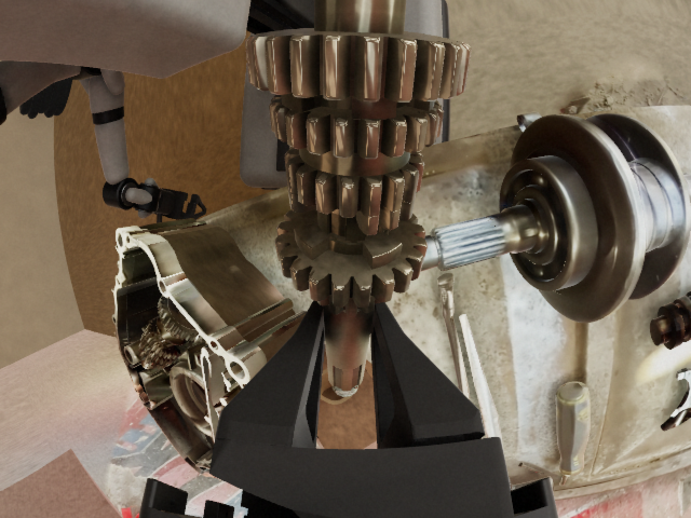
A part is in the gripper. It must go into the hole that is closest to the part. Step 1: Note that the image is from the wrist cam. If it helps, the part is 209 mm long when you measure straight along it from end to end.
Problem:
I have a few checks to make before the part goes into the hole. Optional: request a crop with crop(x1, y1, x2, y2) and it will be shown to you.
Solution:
crop(300, 320, 410, 430)
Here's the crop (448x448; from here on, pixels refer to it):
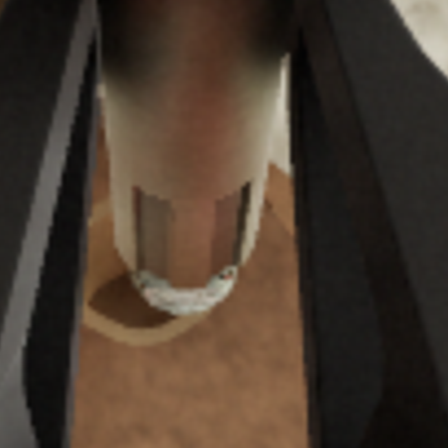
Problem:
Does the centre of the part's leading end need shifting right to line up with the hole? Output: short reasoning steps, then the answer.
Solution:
Leading end at (182,266), hole at (141,265)
Gap along the axis ≈ 9.7 mm
Pushed straight in, it lands at (181,287)
Its miss has a component of 40.8 px right
Scale that way ≈ 6.12 px/mm
Offset = 40.8 / 6.12 = 6.7 mm
So: no
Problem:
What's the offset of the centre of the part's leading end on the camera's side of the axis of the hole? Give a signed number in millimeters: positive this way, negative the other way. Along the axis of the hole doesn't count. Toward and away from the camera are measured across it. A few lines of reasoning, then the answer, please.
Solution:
Leading end at (182,266), hole at (141,265)
Gap along the axis ≈ 9.7 mm
Pushed straight in, it lands at (181,287)
Its miss has a component of 22.2 px closer to the camera
Scale that way ≈ 5.61 px/mm
Offset = 22.2 / 5.61 = 4.0 mm
So: 4.0
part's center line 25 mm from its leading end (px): (185,200)
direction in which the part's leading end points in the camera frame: [-0.02, 0.71, 0.70]
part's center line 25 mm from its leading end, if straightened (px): (184,201)
